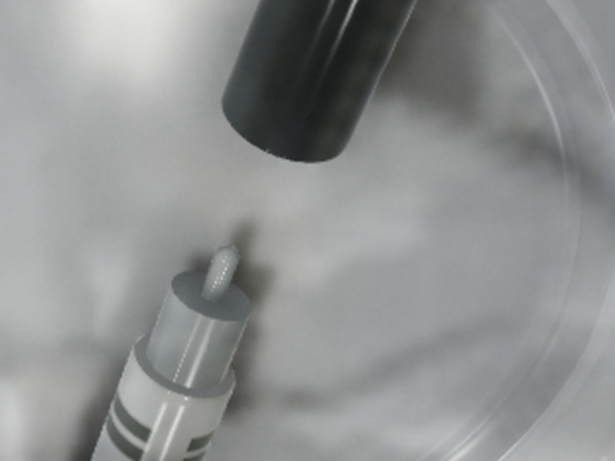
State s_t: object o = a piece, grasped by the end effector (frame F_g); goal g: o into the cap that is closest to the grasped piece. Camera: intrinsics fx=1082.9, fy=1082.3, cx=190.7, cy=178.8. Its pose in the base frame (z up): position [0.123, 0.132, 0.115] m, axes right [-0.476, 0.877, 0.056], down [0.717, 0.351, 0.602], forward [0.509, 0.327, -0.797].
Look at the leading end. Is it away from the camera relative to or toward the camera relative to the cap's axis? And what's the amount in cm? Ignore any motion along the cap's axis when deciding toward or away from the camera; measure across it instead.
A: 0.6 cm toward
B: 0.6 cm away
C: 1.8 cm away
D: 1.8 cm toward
B

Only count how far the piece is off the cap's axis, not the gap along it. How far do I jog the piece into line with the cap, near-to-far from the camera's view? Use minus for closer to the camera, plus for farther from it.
-6 mm

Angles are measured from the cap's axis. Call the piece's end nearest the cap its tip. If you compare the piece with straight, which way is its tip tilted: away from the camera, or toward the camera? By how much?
Away from the camera, 15 degrees

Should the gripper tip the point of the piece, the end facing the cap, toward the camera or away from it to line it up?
Toward the camera

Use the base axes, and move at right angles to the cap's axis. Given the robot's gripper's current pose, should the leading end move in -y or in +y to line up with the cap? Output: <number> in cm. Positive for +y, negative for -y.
-0.2

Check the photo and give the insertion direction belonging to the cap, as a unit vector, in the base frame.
[-0.97, -0.22, 0.07]

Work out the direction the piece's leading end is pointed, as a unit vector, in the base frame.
[-0.97, -0.16, -0.18]

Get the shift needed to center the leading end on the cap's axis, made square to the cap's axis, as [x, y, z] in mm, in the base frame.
[0.8, -1.9, 5.4]

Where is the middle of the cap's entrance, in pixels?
(285, 117)

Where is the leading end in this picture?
(230, 246)

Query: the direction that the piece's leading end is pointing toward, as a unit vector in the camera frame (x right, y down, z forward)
[0.31, -0.86, -0.41]

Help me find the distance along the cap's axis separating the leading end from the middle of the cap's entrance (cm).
2.6 cm

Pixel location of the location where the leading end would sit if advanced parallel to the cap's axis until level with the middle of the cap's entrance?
(297, 92)

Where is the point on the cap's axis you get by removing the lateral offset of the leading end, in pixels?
(218, 274)

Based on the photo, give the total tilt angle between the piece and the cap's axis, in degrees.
15 degrees
